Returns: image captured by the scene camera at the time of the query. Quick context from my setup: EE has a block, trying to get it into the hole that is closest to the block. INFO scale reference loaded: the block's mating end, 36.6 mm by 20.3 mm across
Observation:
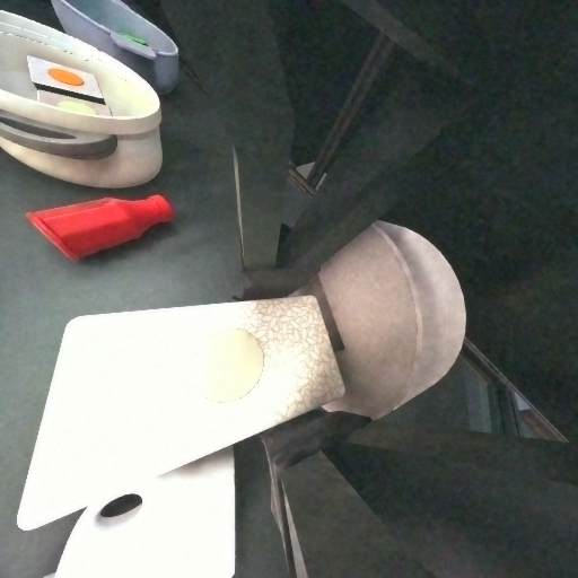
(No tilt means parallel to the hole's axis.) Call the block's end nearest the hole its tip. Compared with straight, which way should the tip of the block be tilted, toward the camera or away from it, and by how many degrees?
Away from the camera, 5°

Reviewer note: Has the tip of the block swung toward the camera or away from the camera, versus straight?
The tip has swung 5° toward the camera.

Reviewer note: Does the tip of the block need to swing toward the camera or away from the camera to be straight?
The tip needs to swing 5° away from the camera.

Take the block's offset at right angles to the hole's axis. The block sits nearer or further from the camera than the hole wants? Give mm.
Nearer, 3 mm.

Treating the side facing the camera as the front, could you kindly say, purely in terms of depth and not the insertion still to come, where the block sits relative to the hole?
In front of it

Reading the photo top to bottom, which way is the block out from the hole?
Toward the bottom

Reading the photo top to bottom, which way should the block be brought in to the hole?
Toward the top

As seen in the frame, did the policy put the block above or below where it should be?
Below

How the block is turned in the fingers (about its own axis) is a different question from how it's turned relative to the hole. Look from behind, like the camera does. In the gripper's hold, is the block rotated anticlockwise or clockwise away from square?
It's rotated clockwise by 2 degrees.

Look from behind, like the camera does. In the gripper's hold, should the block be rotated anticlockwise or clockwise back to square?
It should be rotated anticlockwise by 2 degrees.

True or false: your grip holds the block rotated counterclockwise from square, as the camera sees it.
False
